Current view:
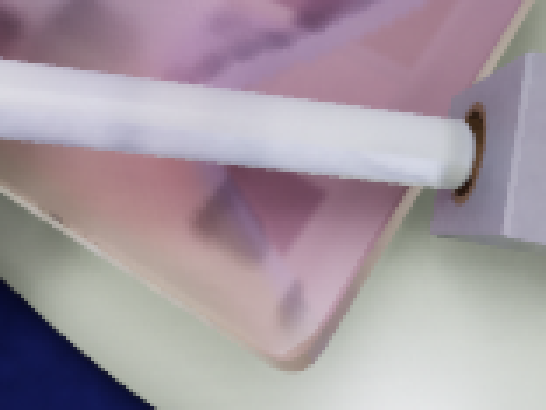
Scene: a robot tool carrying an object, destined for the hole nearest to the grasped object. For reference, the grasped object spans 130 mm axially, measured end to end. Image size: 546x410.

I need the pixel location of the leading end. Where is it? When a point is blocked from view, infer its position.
x=468, y=156

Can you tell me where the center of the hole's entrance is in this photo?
x=467, y=153

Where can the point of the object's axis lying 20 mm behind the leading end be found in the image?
x=277, y=132

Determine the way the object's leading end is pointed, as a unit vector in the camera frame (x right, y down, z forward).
[0.97, 0.13, 0.19]

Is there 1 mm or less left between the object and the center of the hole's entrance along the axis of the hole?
yes

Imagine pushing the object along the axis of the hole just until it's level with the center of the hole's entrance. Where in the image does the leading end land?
x=472, y=157

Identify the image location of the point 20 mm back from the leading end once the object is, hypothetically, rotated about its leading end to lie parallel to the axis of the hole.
x=279, y=118

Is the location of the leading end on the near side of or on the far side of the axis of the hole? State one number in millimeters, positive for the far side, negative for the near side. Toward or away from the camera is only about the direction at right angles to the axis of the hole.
-1.8

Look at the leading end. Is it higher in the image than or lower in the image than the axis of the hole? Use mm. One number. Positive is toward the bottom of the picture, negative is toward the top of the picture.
+0.3

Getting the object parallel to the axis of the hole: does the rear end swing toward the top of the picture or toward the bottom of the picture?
up

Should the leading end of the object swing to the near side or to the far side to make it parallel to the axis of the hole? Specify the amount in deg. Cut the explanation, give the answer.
0°
